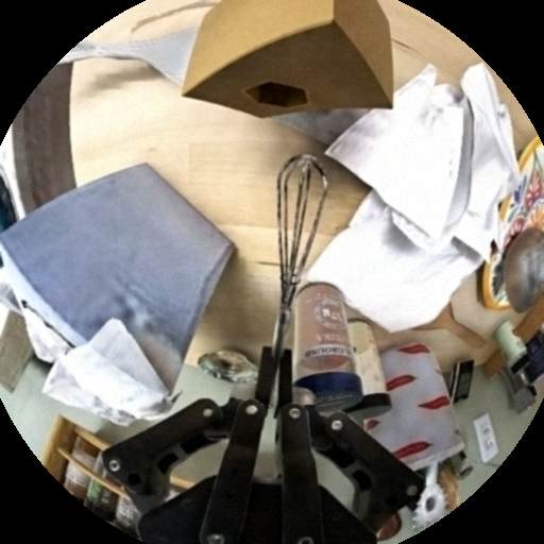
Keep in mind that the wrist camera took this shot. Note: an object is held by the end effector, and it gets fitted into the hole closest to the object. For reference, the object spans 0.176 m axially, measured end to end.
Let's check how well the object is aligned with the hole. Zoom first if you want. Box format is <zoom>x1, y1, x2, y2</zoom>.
<zoom>150, 0, 470, 320</zoom>
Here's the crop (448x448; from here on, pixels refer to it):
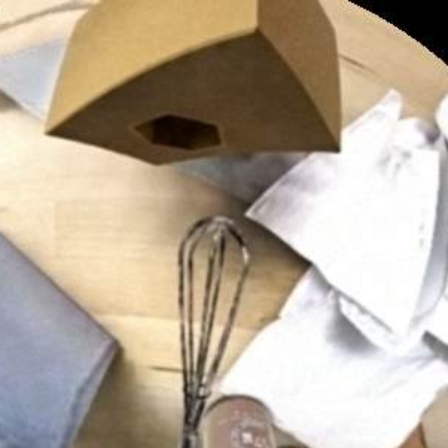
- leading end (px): [221, 216]
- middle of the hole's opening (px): [179, 134]
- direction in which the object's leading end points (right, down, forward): [0.10, -0.87, -0.49]
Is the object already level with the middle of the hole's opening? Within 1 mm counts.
no
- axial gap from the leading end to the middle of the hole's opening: 2.12 cm
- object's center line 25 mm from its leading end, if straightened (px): [207, 315]
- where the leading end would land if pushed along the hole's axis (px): [230, 140]
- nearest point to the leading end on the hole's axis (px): [169, 210]
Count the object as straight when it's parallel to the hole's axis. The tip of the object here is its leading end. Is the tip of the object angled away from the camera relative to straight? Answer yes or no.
no
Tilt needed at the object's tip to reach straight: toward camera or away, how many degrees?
Away, 6°
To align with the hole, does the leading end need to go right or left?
left
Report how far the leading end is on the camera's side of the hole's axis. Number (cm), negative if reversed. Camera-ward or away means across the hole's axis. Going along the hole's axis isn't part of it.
0.02
